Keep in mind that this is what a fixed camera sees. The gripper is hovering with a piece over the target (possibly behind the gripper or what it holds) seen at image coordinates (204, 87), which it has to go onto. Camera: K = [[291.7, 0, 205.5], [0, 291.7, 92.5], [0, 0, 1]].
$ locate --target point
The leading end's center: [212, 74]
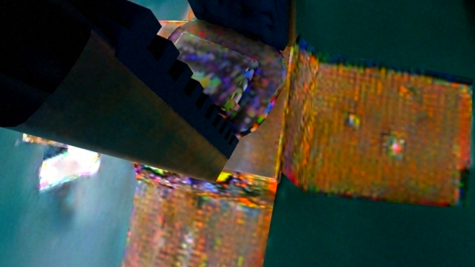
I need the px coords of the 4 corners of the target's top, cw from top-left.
[150, 18], [298, 20], [279, 185], [112, 152]

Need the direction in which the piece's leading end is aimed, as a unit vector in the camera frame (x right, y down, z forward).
[0.27, 0.38, 0.89]

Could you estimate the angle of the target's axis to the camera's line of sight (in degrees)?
26.0 degrees

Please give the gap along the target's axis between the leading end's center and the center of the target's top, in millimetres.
21.9 mm

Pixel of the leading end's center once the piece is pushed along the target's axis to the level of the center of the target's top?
[232, 104]

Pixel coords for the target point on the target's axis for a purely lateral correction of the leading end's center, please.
[176, 54]

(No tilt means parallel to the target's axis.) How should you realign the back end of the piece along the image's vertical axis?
Tilt it down

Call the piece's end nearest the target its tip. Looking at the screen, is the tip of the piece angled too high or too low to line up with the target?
Too low

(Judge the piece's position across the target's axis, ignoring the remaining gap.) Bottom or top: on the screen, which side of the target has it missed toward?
bottom

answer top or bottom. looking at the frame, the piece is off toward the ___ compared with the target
bottom
